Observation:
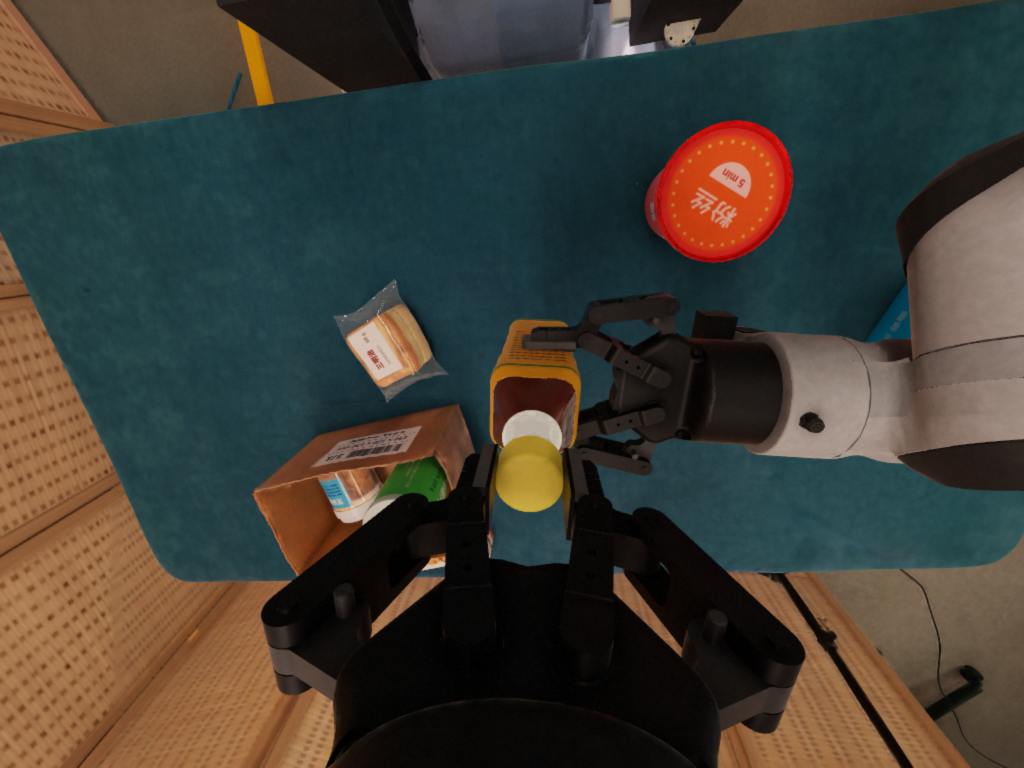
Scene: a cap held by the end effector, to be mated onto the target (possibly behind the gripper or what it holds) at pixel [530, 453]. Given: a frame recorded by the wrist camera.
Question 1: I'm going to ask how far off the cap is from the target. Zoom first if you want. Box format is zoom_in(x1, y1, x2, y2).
zoom_in(470, 410, 580, 520)
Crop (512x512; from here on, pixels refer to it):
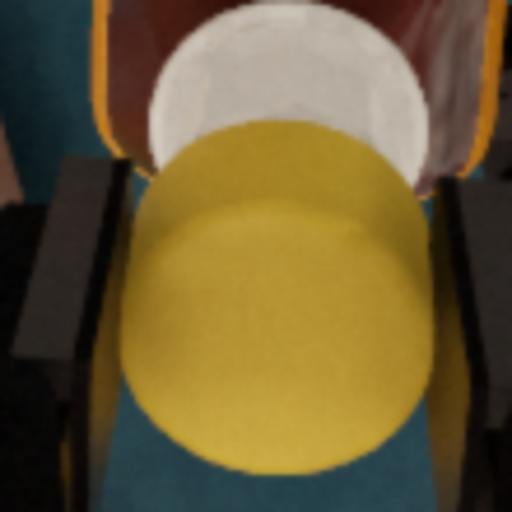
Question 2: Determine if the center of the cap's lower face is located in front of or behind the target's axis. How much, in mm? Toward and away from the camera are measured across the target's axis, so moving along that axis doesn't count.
2 mm in front
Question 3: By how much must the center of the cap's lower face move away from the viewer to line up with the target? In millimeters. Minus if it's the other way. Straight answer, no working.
+2
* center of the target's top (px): (282, 204)
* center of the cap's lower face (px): (280, 251)
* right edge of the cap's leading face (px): (431, 262)
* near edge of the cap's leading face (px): (288, 118)
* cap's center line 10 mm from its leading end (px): (277, 306)
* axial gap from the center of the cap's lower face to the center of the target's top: 13 mm
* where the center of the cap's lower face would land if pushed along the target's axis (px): (284, 188)
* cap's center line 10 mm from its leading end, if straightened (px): (277, 305)
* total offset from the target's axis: 2 mm
